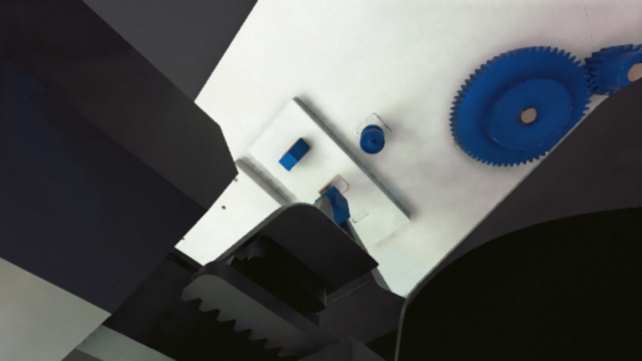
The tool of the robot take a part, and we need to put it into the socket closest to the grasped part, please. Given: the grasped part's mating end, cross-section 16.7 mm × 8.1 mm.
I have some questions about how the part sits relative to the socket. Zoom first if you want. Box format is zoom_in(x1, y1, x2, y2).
zoom_in(270, 140, 380, 250)
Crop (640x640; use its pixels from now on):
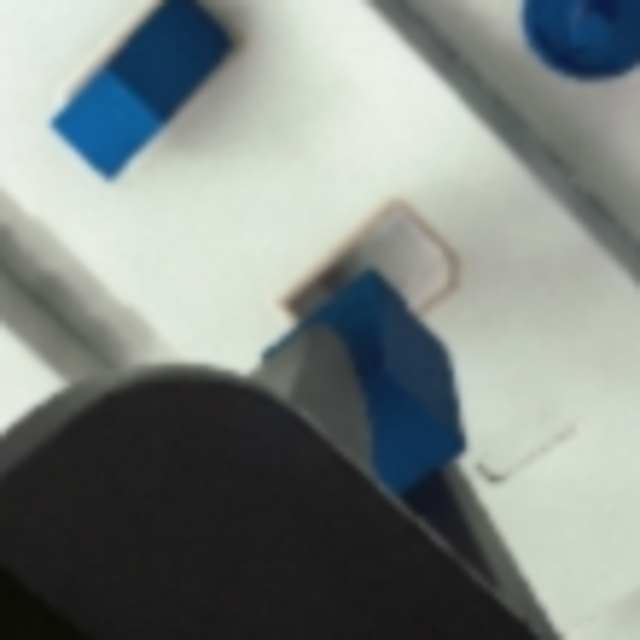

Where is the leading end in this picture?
[339, 332]

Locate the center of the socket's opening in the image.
[371, 290]

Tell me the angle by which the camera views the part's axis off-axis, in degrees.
30.6 degrees

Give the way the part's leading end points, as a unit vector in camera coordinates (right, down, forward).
[0.02, -0.45, 0.89]

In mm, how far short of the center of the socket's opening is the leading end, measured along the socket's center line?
14.0 mm

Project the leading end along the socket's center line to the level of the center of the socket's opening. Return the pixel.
[356, 276]

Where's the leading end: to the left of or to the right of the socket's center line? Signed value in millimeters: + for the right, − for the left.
-2.2

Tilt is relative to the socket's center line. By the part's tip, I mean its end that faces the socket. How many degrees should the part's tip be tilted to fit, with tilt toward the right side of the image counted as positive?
9.2°

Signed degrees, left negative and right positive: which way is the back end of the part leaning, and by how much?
+9.2°

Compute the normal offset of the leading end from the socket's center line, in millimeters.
2.5 mm
